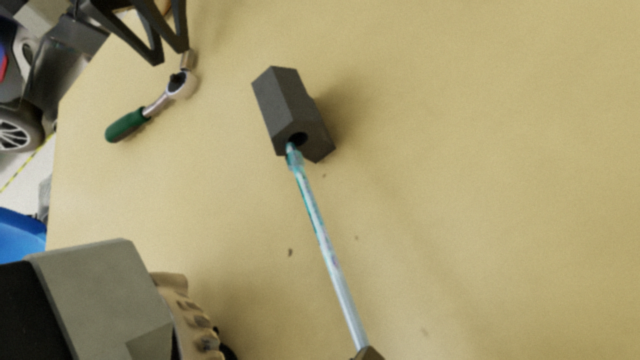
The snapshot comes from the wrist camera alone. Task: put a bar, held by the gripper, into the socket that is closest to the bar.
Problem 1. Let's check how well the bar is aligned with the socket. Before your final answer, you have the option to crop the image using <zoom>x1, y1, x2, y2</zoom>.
<zoom>240, 90, 340, 190</zoom>
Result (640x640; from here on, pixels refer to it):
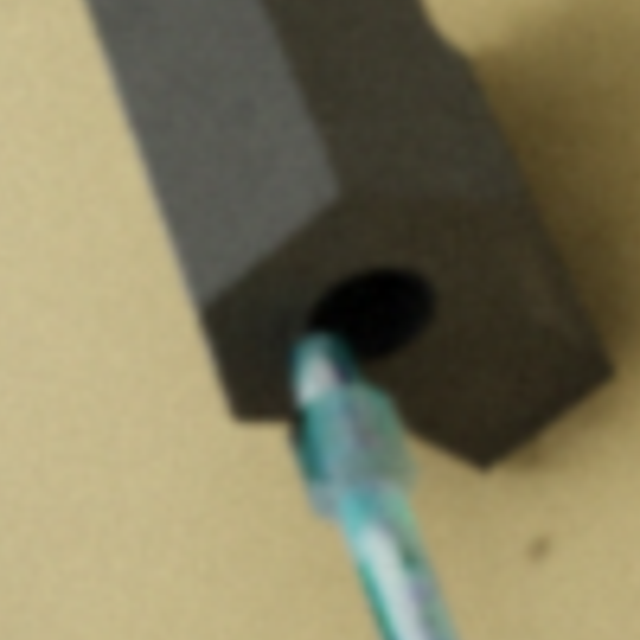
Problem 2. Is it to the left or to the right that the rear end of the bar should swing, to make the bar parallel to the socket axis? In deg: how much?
Right, 1°
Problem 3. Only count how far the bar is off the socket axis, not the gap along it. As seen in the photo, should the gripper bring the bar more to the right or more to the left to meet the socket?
It should bring it more to the right.
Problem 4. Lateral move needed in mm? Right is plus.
6 mm
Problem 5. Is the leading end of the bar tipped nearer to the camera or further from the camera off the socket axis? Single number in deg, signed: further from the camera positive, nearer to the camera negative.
5
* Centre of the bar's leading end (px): [315, 351]
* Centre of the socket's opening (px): [371, 316]
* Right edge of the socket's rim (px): [435, 291]
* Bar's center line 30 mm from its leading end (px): [400, 585]
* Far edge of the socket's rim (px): [386, 355]
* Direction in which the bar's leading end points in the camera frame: [-0.30, -0.73, 0.61]
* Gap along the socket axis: 2 mm
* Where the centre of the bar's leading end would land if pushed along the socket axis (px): [309, 338]
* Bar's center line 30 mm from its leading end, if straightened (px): [411, 601]
